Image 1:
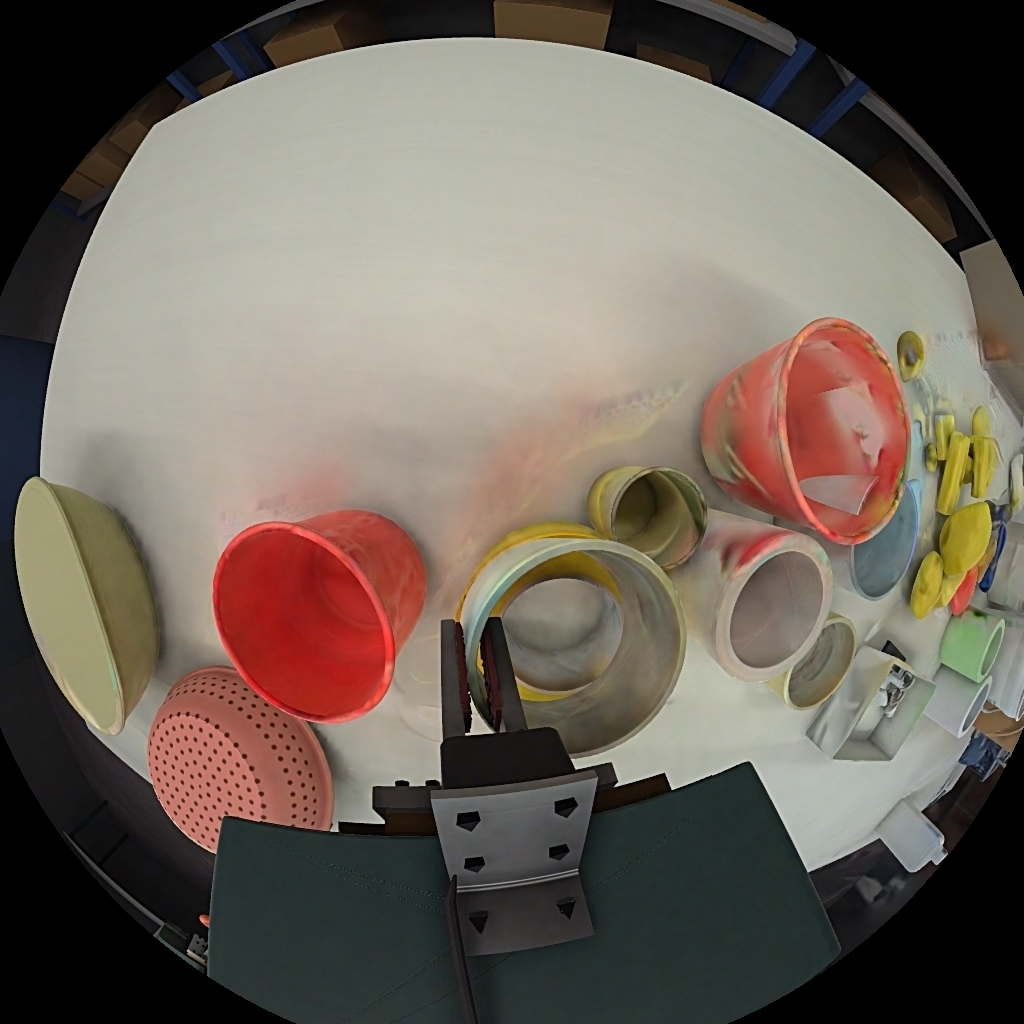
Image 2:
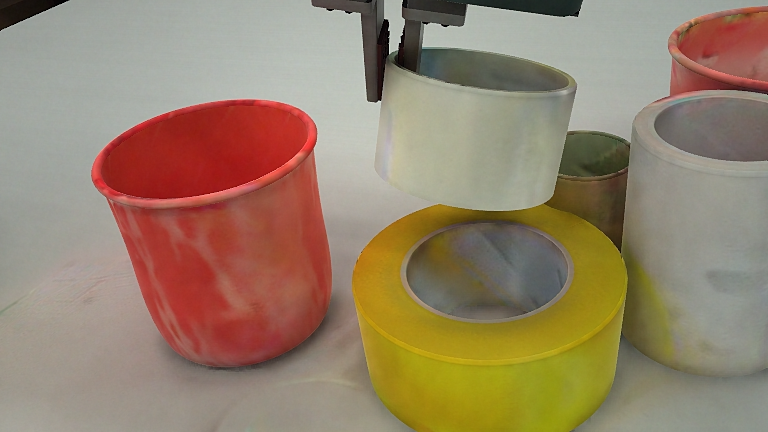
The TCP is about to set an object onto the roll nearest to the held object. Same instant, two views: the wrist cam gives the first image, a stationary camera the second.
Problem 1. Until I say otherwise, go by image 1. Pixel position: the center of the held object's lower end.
(550, 627)
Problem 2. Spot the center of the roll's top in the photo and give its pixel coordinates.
(562, 639)
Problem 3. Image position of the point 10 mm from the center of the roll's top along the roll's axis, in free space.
(564, 646)
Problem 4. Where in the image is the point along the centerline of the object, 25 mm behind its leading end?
(565, 639)
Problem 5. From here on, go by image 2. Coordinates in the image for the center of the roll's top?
(485, 266)
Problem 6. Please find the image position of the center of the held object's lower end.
(463, 174)
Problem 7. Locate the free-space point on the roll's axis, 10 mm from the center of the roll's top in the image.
(485, 250)
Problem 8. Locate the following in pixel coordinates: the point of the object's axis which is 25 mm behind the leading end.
(471, 126)
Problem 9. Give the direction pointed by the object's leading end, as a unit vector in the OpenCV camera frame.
[-0.11, 0.91, 0.40]
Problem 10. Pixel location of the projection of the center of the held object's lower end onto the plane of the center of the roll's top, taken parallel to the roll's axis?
(466, 237)
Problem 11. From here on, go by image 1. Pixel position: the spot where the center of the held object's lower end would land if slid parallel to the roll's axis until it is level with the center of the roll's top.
(544, 600)
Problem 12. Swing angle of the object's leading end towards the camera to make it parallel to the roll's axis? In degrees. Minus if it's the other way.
8
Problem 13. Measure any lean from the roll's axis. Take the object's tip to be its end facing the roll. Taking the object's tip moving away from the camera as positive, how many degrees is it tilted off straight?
8°
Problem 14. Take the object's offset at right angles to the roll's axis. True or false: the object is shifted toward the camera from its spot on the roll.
True
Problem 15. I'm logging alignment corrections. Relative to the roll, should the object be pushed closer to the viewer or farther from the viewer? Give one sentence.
It should be pushed farther from the viewer.
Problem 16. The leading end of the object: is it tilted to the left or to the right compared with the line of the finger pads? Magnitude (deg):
0 degrees
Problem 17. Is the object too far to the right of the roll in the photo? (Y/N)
N
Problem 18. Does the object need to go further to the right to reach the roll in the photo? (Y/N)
Y
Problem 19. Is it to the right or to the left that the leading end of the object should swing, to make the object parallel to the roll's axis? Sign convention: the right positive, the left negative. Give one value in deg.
13
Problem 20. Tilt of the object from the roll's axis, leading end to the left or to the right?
left
